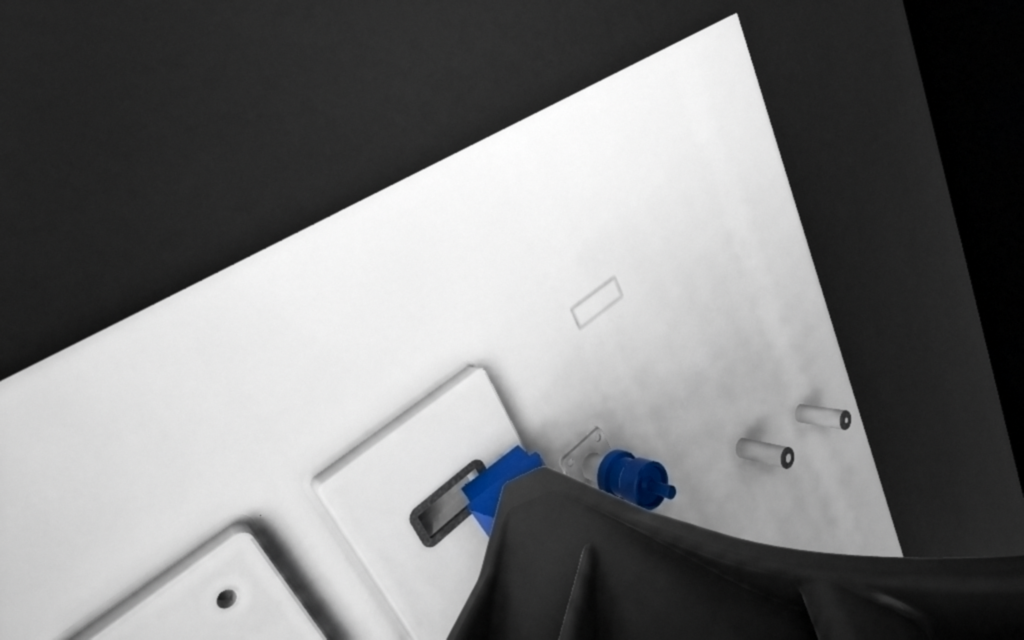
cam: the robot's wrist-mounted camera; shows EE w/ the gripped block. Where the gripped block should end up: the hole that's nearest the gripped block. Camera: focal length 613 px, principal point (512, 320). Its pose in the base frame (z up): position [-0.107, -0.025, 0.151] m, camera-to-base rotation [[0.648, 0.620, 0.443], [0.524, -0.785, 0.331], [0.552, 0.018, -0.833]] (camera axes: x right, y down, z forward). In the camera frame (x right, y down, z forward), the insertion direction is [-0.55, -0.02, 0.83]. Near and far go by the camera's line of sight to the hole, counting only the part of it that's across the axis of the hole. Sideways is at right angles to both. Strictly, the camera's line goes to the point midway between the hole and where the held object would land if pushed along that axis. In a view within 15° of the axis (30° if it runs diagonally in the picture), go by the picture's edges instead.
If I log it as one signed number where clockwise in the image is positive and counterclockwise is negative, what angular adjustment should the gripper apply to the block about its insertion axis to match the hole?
5°
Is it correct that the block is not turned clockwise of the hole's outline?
Yes
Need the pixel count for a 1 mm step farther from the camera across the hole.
3.3
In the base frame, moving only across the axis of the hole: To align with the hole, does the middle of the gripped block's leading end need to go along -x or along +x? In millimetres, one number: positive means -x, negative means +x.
4.5
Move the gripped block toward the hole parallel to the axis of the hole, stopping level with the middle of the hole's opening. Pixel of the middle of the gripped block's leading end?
(489, 473)
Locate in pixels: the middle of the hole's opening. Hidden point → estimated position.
(454, 502)
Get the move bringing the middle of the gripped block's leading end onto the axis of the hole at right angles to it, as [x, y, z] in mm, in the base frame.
[-4.5, -11.2, 0.0]
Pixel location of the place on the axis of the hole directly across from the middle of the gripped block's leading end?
(459, 505)
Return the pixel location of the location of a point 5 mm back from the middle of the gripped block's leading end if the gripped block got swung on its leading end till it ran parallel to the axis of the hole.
(506, 480)
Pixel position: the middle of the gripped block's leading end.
(495, 475)
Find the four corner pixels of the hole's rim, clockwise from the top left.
(416, 516), (476, 466), (489, 489), (430, 539)
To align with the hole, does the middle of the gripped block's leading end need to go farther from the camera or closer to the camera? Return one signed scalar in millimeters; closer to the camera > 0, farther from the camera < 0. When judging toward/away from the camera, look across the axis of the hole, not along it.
6.1
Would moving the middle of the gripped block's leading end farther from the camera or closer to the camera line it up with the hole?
closer
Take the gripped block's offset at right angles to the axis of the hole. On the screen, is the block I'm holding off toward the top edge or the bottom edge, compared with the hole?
top
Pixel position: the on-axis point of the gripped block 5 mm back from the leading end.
(503, 483)
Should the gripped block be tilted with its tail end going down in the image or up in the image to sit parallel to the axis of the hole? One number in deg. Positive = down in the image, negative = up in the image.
-13
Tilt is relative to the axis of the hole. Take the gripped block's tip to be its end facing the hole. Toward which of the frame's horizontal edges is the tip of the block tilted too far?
Toward the top edge
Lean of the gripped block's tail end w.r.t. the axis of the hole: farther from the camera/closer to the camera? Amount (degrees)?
3° closer
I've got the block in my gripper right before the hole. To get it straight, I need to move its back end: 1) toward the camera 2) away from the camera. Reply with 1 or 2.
2
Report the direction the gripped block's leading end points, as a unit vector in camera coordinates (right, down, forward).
[-0.40, -0.19, 0.90]
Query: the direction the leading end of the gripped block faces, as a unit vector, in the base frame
[0.02, 0.23, -0.97]
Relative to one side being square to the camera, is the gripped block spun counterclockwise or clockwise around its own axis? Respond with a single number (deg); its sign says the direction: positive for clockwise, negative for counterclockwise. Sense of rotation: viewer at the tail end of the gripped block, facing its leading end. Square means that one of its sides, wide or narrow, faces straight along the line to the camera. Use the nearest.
7
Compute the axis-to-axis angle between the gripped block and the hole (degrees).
14
